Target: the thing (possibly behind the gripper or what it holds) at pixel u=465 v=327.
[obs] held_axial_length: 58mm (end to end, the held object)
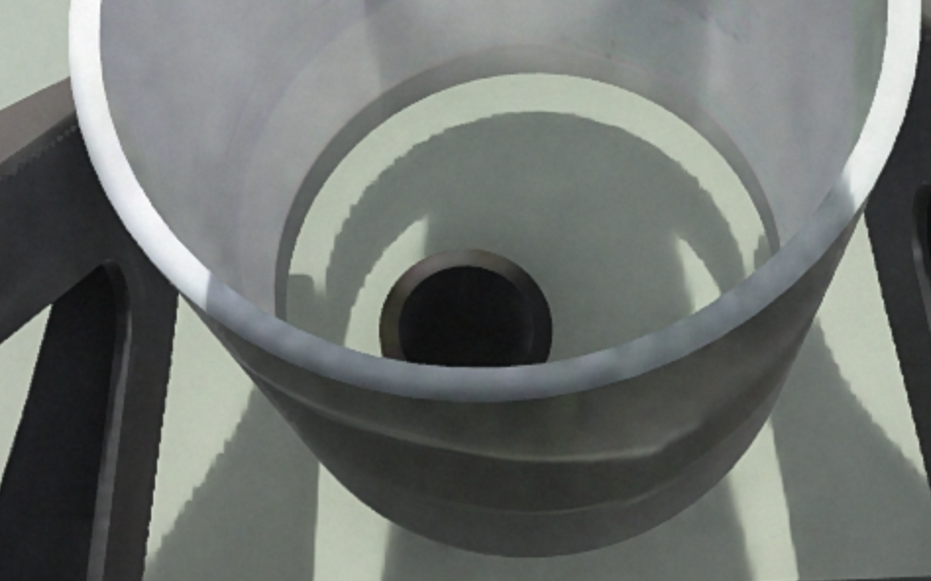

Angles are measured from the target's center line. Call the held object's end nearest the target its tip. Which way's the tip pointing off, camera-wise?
Away from the camera.

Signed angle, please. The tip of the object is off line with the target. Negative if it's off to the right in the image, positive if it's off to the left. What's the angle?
-5.6°

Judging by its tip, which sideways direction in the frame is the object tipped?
Right

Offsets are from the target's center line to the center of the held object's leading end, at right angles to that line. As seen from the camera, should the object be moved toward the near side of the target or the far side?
near

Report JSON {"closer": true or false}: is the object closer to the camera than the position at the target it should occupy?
{"closer": false}

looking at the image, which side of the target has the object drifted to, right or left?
right
